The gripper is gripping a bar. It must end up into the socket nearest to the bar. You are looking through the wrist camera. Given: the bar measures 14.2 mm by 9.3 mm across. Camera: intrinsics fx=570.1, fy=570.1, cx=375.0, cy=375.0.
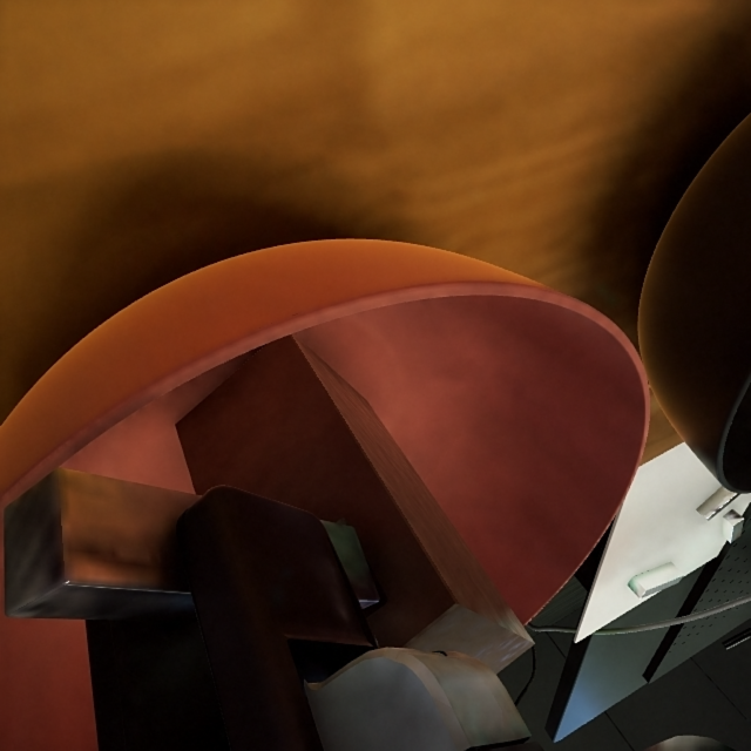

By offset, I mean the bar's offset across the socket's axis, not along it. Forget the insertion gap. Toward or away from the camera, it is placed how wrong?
Too much toward the camera
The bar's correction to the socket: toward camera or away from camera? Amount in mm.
Away from camera, 4.6 mm.
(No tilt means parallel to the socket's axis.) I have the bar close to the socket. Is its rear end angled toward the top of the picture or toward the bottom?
Bottom
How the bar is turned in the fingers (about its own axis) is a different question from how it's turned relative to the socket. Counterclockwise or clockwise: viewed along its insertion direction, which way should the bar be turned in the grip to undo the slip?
It should be turned counterclockwise in the grip.
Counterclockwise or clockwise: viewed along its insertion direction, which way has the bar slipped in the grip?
It has slipped clockwise in the grip.
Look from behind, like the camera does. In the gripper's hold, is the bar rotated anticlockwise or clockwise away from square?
It's rotated clockwise by 10 degrees.
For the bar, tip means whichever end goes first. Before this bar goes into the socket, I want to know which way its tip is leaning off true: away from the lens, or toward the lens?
Away from the lens
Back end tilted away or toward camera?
toward
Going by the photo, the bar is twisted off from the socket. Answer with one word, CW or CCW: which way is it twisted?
CW
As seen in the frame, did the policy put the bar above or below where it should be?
Above
